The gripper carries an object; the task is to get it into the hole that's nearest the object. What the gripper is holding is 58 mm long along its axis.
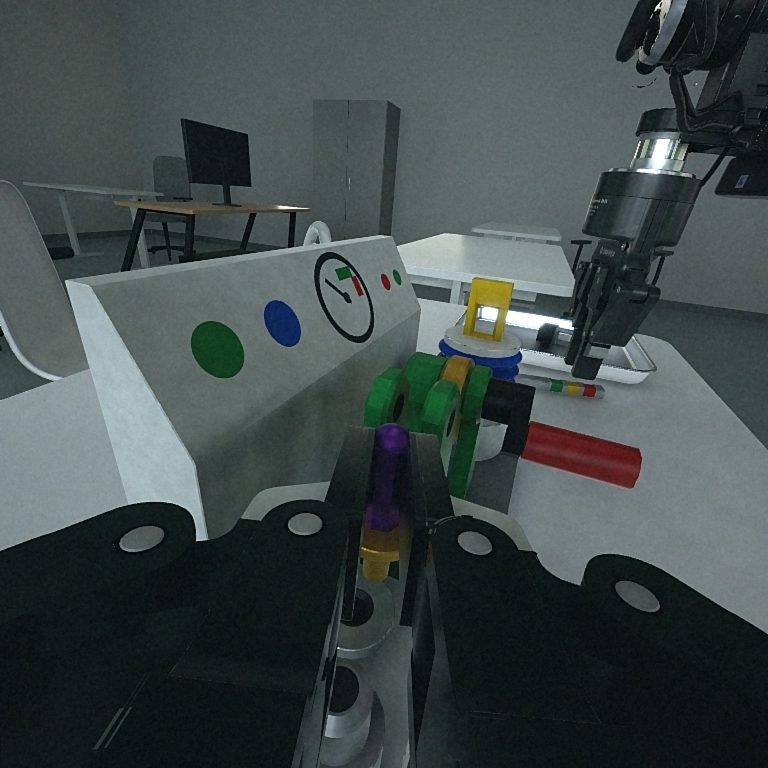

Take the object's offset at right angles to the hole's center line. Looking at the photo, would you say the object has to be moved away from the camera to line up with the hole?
No

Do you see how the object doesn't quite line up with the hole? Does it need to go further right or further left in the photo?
It needs to go further left.

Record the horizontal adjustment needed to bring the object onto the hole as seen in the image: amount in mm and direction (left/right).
5.8 mm left

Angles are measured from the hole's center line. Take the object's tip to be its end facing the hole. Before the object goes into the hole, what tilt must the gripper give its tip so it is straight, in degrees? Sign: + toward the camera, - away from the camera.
+4°
